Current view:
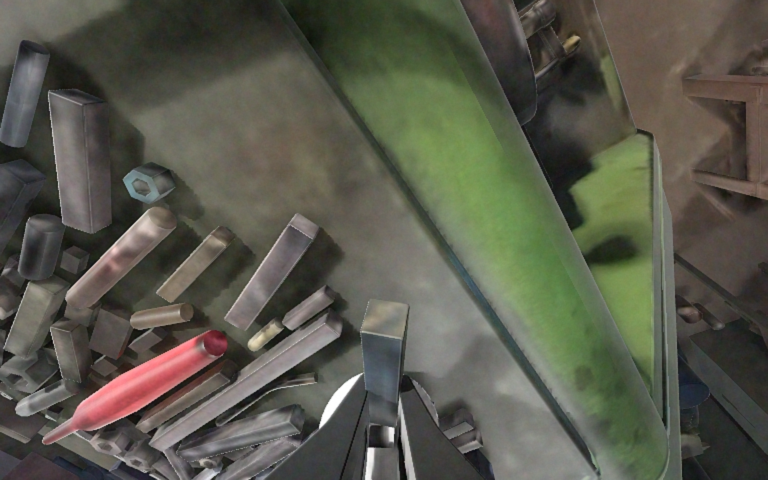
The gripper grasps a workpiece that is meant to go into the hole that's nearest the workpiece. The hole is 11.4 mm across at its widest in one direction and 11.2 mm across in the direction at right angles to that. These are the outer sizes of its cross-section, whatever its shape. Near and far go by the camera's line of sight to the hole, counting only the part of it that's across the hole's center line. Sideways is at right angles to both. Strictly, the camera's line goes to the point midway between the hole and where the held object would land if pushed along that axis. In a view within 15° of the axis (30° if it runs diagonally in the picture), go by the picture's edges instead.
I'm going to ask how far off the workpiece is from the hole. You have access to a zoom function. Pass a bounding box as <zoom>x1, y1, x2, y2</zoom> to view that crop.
<zoom>350, 340, 490, 480</zoom>
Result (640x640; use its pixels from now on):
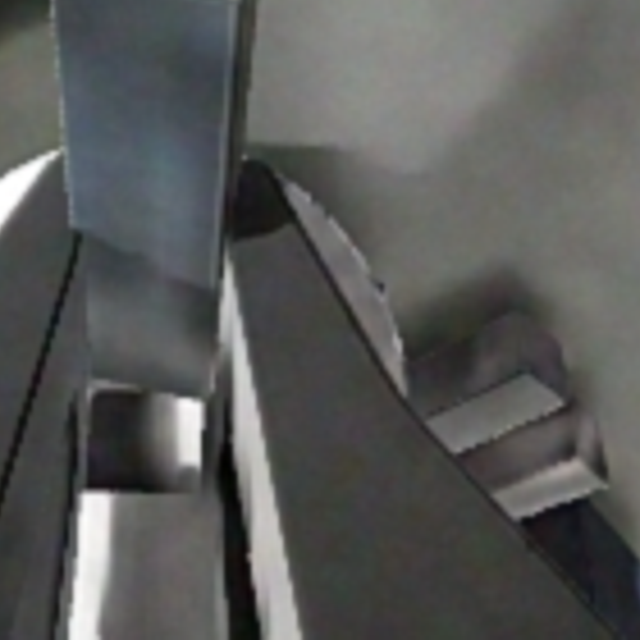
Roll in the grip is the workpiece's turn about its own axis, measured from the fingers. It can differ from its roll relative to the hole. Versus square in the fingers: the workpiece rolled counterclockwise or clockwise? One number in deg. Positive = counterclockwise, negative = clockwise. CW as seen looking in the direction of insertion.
-9
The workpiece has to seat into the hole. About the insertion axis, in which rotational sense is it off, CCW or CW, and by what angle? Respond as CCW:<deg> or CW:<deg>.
CW:9
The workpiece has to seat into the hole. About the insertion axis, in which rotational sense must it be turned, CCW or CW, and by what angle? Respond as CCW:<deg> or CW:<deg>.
CCW:9
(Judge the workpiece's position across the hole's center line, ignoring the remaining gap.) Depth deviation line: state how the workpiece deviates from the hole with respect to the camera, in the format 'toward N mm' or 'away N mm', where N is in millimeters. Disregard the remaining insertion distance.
away 3.4 mm
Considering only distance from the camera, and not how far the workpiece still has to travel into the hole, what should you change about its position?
Move it closer to the camera
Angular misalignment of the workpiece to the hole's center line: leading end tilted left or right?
left
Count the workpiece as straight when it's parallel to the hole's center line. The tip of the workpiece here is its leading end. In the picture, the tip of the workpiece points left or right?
left
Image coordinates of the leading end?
(158, 323)
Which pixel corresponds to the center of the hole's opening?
(129, 407)
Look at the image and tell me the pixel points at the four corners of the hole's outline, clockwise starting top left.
(63, 328), (202, 328), (201, 493), (52, 492)
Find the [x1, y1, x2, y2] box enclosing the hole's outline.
[52, 328, 202, 493]
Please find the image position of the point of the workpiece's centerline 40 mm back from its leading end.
(161, 78)
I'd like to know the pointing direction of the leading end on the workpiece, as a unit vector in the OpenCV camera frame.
[0.00, 0.72, 0.69]
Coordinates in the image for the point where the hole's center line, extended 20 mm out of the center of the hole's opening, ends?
(95, 317)
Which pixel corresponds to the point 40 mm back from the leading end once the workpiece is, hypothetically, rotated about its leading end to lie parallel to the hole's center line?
(87, 85)
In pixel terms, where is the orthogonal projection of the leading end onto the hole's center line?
(122, 389)
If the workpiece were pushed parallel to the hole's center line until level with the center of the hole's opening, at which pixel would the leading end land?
(164, 342)
